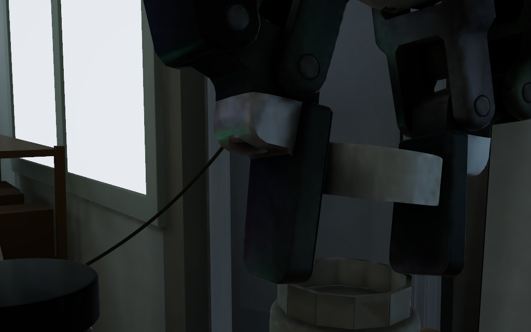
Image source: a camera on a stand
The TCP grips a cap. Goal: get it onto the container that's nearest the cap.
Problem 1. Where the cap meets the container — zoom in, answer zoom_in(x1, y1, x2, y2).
zoom_in(240, 72, 500, 332)
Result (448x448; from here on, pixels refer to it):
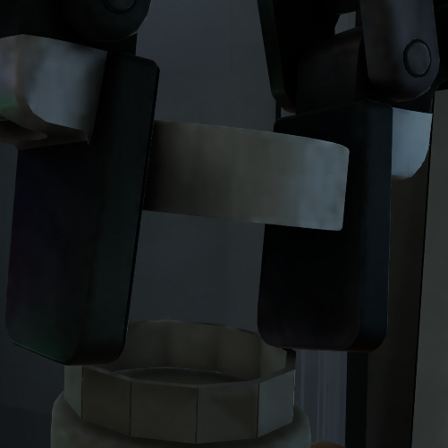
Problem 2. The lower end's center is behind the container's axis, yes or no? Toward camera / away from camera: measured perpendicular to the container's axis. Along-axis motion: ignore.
No
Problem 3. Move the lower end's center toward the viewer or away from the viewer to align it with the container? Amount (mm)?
Away, 7 mm
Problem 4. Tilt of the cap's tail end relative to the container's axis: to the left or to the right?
Right
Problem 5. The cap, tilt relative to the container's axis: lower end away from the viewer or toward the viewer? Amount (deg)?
Toward, 9°
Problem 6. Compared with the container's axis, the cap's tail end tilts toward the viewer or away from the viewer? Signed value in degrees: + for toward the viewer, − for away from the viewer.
-9
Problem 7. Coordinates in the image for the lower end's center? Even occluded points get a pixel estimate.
(194, 214)
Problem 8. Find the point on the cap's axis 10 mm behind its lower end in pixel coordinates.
(201, 147)
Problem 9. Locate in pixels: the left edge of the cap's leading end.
(54, 199)
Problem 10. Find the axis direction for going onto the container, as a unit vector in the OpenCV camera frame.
[-0.01, 0.99, 0.11]
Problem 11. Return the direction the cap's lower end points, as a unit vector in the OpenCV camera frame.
[-0.11, 0.99, -0.03]
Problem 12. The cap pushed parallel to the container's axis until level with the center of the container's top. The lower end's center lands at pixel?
(190, 364)
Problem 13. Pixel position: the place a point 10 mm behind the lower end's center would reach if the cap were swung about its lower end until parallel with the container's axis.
(196, 146)
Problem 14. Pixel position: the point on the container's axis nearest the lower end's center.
(183, 206)
